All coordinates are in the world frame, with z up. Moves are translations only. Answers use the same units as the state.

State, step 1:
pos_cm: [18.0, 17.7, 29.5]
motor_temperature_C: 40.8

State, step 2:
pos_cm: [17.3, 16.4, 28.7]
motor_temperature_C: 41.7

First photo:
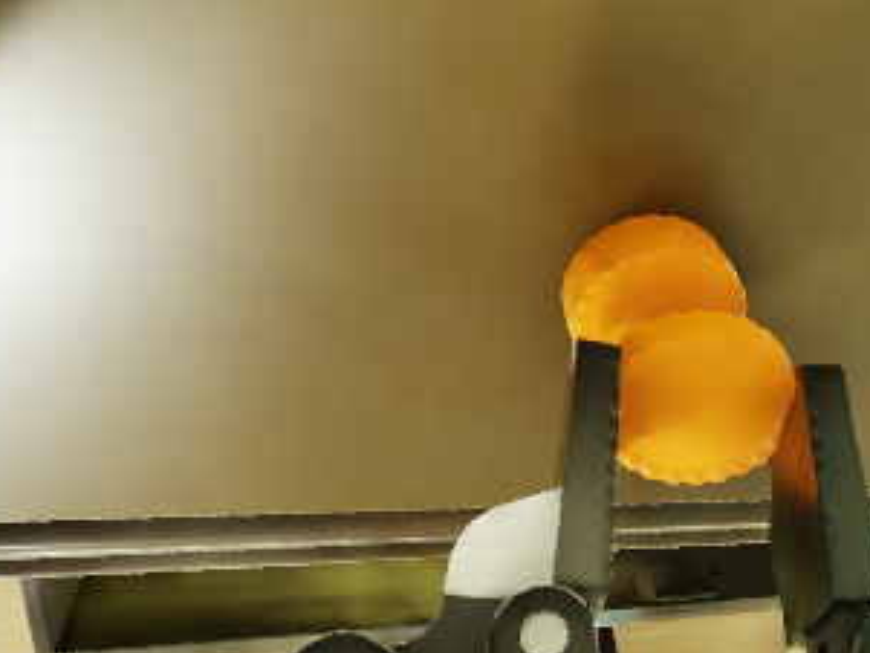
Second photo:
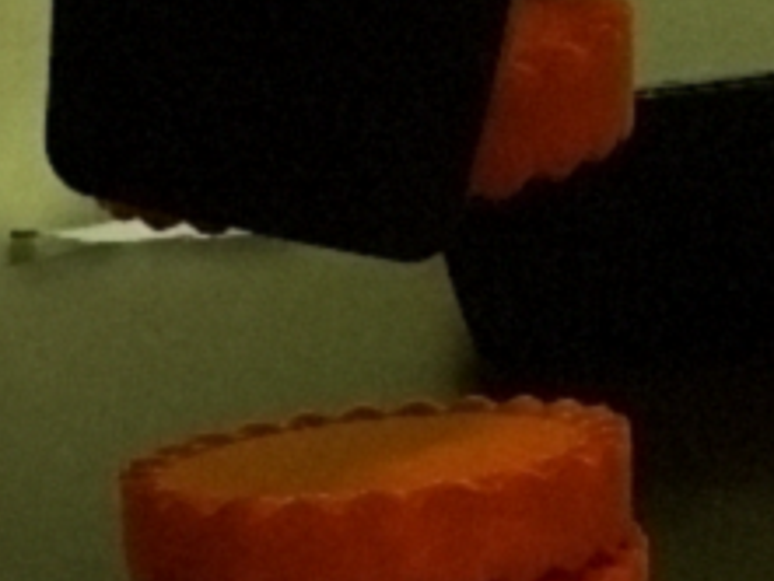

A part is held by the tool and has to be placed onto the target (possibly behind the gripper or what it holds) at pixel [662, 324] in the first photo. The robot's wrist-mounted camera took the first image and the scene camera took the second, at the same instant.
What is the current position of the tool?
[17.3, 16.4, 28.7]
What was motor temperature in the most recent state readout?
41.7 C
